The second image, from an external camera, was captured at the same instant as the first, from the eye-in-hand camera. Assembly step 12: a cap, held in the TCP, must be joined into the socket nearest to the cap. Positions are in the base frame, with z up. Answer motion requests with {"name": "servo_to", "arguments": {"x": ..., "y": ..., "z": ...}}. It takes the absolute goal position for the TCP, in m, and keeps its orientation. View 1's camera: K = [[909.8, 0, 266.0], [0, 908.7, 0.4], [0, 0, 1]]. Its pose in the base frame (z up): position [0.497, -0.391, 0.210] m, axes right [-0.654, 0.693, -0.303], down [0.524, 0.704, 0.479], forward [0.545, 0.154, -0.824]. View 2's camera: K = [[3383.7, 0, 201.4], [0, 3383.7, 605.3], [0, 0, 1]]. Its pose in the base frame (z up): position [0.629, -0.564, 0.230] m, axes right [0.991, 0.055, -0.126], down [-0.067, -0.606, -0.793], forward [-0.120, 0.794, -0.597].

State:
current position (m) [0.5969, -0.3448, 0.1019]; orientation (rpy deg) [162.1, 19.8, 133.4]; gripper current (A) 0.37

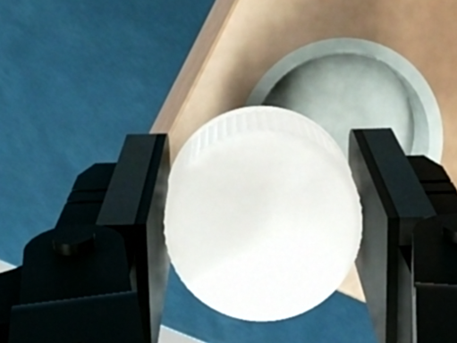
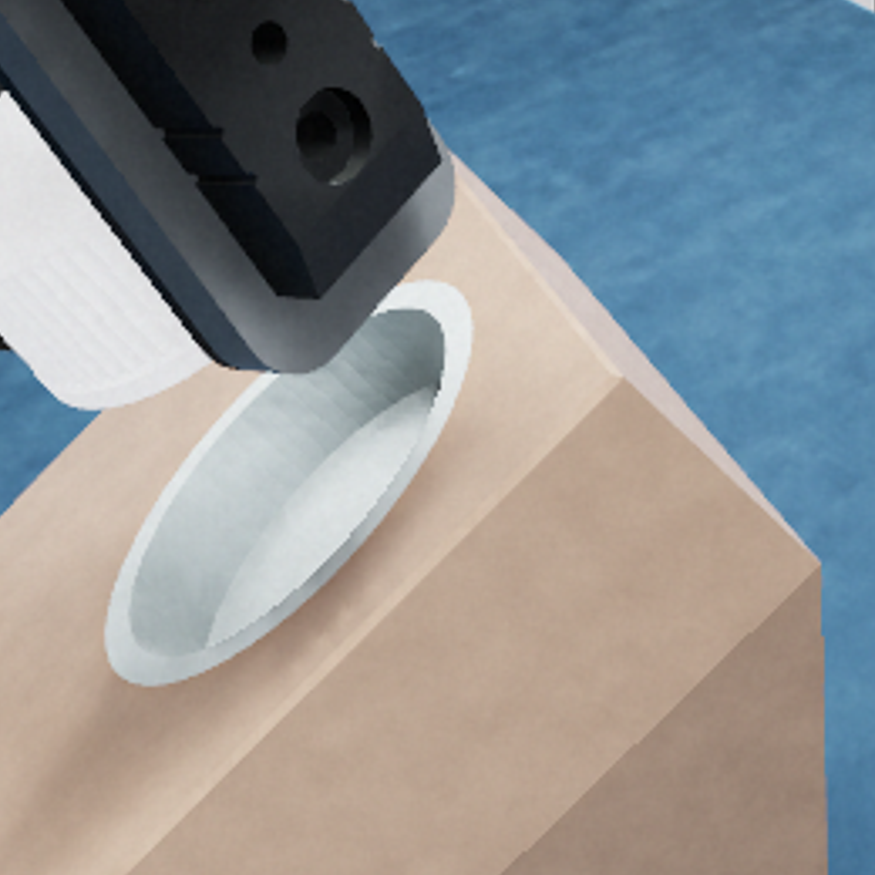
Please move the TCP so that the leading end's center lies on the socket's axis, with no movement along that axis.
{"name": "servo_to", "arguments": {"x": 0.5838, "y": -0.3320, "z": 0.0912}}
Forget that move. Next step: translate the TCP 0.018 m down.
{"name": "servo_to", "arguments": {"x": 0.5969, "y": -0.3448, "z": 0.0839}}
